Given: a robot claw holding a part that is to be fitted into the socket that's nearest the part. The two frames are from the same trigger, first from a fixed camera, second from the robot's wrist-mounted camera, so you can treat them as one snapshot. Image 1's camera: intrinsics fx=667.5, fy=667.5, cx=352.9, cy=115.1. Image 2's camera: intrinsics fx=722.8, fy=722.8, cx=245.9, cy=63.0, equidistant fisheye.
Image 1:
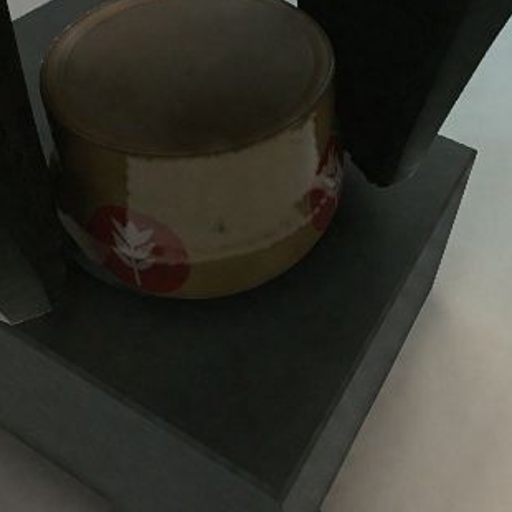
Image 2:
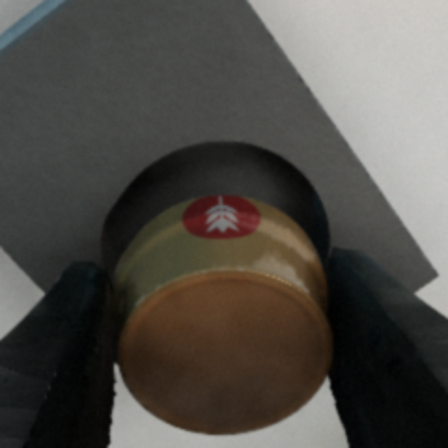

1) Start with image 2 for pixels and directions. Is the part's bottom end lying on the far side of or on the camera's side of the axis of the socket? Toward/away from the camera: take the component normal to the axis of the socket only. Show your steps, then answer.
Image 2: leading end at (218, 285), socket at (217, 250)
Image 1: leading end at (206, 184), socket at (196, 175)
Let g be the gap along the axis, d the offset away from image 2's camera, and s the offset to the right in image 2
s ≈ -0.9 mm
In image 2 it looks 6.2 mm out along the axis: 0.5 g + 0.87 d + 0.01 s = 6.2
In image 1 it looks -1.3 mm out along the axis: 0.69 g - 0.65 d + 0.31 s = -1.3
Solving: g = 3.4 mm, d = 5.2 mm
=> Far side

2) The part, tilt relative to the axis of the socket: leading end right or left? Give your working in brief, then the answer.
Leading end at (218, 285)
20 mm back along its center line: (225, 354)
If it were straight, that would be at (233, 354)
The difference has a component of 6.9 px left
At about 6.7 px/mm, that's 6.9 / 6.7 = 1.0 mm
Its rear end leans asin(1.0 / 20) = 3° that way, so its leading end points right
=> Right

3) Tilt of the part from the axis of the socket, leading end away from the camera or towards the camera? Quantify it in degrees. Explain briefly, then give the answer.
If it were straight, the part would be seen about 33° from end-on
It's seen about 32° from end-on
Its rear end leans 33 - 32 = 1° towards the camera, so its leading end points away from the camera
=> Away, 1°
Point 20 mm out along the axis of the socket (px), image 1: (190, 61)
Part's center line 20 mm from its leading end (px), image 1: (193, 65)
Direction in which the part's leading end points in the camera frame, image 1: [-0.07, 0.75, 0.66]
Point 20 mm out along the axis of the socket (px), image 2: (230, 314)
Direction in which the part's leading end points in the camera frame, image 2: [-0.08, -0.25, 0.96]
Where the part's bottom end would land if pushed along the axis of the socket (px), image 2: (217, 275)
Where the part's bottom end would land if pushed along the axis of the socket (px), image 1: (207, 201)
